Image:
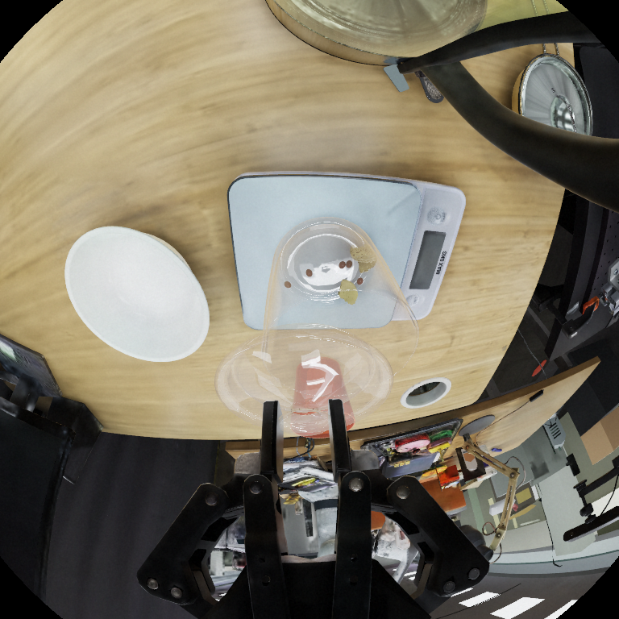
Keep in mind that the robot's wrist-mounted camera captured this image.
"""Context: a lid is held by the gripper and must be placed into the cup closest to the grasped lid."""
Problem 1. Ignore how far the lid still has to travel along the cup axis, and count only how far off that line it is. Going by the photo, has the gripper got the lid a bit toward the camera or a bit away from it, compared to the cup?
A bit away from the camera, 5.6 mm.
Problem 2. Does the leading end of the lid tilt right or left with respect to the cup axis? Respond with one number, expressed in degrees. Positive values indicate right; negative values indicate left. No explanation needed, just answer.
1
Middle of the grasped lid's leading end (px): (303, 375)
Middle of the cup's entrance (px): (342, 354)
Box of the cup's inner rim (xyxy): [263, 291, 416, 395]
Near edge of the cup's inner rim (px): (340, 291)
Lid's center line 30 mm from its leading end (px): (305, 424)
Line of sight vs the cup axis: 51°
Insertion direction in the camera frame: [-0.05, -0.64, 0.76]
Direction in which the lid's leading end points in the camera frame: [-0.04, -0.65, 0.76]
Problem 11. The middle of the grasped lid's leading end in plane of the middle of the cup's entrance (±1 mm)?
No
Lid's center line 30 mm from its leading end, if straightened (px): (306, 424)
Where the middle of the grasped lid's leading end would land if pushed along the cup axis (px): (303, 365)
